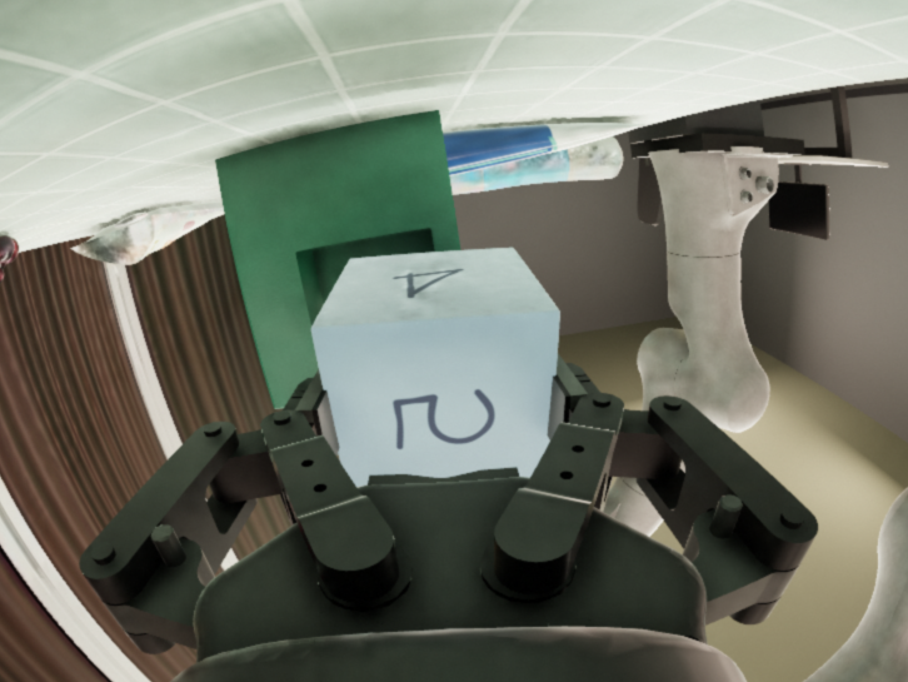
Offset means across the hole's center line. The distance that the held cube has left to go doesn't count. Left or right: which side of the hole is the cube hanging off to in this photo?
right
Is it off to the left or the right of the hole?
right
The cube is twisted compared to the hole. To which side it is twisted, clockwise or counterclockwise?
Clockwise
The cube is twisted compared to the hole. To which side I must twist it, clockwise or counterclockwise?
Counterclockwise
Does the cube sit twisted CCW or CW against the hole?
It sits twisted 5° CW.
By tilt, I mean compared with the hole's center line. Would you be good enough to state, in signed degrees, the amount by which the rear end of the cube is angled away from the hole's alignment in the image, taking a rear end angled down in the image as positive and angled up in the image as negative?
+7°
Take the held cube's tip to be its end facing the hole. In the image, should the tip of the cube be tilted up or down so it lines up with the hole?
down
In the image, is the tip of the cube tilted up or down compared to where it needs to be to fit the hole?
up
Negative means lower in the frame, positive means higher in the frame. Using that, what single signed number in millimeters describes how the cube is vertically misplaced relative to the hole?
-1 mm
